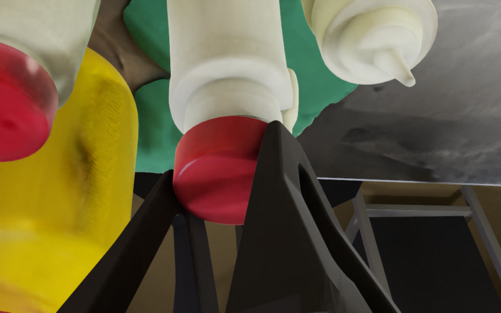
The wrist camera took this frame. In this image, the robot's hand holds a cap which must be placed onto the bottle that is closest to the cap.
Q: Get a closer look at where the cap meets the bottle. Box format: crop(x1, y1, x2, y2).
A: crop(130, 50, 320, 240)
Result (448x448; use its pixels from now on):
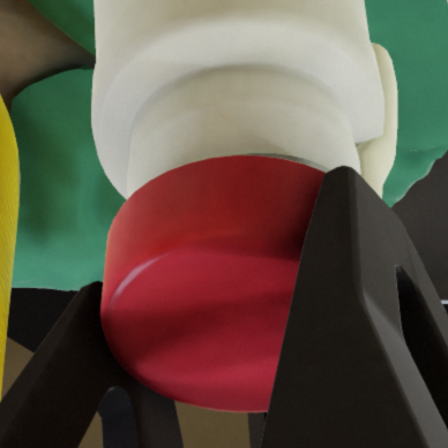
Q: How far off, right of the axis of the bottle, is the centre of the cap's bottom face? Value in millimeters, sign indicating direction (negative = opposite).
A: -1
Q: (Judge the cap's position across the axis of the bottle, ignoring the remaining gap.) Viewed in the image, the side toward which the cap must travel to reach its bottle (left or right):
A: Right
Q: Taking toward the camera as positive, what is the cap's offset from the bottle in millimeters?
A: 1 mm
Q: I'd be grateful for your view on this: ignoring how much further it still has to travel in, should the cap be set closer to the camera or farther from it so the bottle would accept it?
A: farther
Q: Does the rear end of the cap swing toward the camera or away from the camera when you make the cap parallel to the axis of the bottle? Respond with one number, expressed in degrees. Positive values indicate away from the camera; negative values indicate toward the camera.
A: +1
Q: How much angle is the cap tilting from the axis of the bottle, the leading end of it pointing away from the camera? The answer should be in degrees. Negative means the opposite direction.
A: +1
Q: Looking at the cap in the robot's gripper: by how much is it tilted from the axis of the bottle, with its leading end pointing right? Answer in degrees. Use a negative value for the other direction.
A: +4
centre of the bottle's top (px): [253, 237]
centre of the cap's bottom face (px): [247, 256]
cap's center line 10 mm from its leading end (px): [246, 312]
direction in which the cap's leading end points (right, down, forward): [-0.01, -0.74, 0.68]
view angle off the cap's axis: 48°
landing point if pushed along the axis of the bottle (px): [245, 231]
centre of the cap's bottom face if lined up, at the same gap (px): [255, 262]
